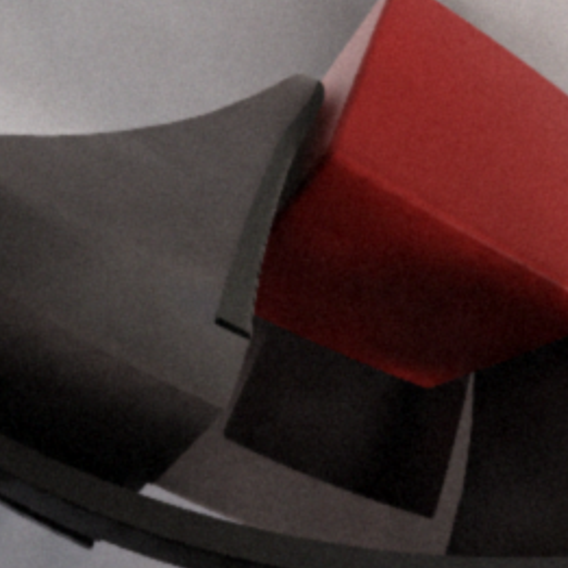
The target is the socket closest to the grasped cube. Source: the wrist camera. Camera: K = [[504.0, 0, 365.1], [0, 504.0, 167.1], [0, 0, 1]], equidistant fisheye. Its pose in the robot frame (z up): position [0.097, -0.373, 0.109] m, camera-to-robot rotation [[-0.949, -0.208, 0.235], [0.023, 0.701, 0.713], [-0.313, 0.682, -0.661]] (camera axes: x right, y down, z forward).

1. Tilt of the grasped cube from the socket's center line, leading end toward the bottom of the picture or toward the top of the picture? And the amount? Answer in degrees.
3° down
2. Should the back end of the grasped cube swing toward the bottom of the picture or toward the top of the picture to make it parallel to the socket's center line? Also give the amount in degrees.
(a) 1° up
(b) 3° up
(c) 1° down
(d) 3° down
d
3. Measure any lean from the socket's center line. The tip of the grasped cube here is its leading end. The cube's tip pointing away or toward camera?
toward
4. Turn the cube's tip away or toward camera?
away
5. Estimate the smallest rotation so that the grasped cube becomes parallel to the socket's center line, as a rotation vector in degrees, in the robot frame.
[-3, 2, -1]
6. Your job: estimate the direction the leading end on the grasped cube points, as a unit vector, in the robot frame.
[0.52, 0.85, 0.06]
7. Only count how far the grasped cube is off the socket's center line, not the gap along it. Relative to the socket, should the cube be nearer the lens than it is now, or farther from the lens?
Nearer
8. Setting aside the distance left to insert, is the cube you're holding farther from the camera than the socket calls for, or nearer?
Farther
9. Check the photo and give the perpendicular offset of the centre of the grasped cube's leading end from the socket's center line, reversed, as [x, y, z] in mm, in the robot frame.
[-14.5, 9.2, 22.7]
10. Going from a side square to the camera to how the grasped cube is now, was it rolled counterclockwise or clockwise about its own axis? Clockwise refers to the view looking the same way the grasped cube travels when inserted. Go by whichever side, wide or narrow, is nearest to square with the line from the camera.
Counterclockwise
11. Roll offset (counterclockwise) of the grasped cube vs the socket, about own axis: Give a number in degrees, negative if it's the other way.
4
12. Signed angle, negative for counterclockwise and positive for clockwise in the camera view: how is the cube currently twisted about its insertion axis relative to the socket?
-4°
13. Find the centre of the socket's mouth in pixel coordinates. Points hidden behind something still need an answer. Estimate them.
(373, 378)
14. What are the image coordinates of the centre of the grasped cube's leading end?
(354, 251)
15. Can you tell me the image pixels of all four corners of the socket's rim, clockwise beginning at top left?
(315, 229), (481, 327), (433, 519), (220, 437)
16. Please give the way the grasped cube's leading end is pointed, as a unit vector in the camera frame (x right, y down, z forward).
[-0.49, 0.53, 0.69]
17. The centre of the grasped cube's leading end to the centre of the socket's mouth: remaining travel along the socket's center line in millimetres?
5.3 mm
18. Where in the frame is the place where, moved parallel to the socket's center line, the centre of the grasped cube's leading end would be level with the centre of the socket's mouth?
(343, 259)
